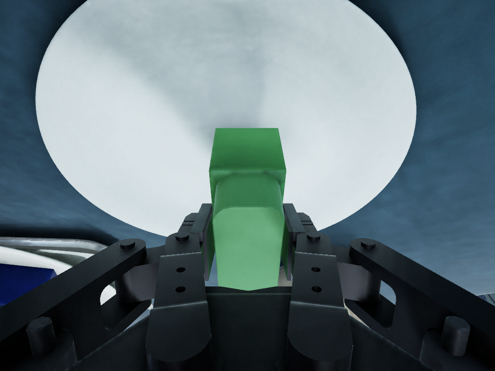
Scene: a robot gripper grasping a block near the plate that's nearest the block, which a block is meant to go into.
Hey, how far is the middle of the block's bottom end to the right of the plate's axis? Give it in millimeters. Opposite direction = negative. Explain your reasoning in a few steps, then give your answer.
Leading end at x=246, y=178, plate at x=227, y=164
Gap along the axis ≈ 12.7 mm
Pushed straight in, it lands at x=246, y=161
Its miss has a component of 19.1 px to the right
Scale that way ≈ 1.67 px/mm
Offset = 19.1 / 1.67 = 11.4 mm
Answer: 11.4
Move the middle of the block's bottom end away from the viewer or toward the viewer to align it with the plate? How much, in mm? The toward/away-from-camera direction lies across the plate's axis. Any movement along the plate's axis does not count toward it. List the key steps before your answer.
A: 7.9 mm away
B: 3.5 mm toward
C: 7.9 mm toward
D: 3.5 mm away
Leading end at x=246, y=178, plate at x=227, y=164
Gap along the axis ≈ 12.7 mm
Pushed straight in, it lands at x=246, y=161
Its miss has a component of 3.9 px toward the viewer
Scale that way ≈ 1.12 px/mm
Offset = 3.9 / 1.12 = 3.5 mm
Answer: D
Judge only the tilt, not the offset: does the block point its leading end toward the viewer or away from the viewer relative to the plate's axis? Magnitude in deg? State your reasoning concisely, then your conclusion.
If it were straight, the block would be seen about 51° from end-on
It's seen about 37° from end-on
Its back end leans 51 - 37 = 14° toward the viewer, so its leading end points away from the viewer
Answer: 14 degrees away
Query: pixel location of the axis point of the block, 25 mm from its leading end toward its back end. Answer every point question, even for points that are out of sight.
x=247, y=207
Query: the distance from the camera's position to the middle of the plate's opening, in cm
18.6 cm
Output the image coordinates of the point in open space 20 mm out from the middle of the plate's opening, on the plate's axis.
x=226, y=191
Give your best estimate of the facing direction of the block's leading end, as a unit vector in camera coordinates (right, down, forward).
[-0.01, -0.62, 0.78]
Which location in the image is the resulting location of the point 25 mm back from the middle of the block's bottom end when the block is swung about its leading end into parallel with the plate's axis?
x=246, y=215
